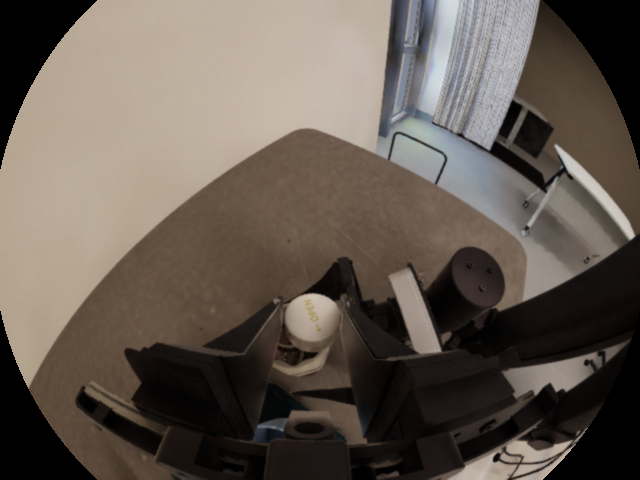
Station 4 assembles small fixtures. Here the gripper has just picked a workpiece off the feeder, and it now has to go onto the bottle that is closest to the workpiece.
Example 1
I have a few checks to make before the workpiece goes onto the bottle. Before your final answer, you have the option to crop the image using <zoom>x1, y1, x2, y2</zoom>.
<zoom>250, 250, 400, 400</zoom>
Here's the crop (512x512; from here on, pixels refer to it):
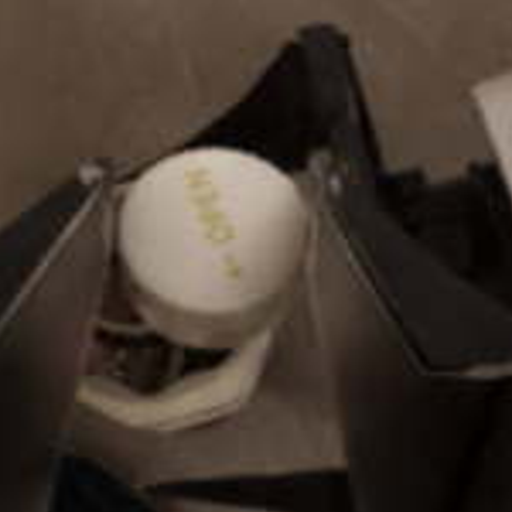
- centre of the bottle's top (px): (127, 259)
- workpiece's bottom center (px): (213, 267)
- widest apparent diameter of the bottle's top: 133 px
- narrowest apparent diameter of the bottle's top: 127 px
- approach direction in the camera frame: [-0.02, 0.57, 0.82]
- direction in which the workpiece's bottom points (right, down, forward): [-0.03, 0.75, 0.66]
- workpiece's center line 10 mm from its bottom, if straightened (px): (212, 254)
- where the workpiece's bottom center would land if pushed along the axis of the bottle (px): (214, 280)

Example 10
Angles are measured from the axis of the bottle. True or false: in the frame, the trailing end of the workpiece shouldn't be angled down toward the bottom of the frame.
False

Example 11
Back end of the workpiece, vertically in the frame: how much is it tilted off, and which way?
14°, up

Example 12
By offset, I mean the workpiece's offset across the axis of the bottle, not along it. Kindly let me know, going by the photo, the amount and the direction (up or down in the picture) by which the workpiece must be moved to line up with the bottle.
Up, 3 mm
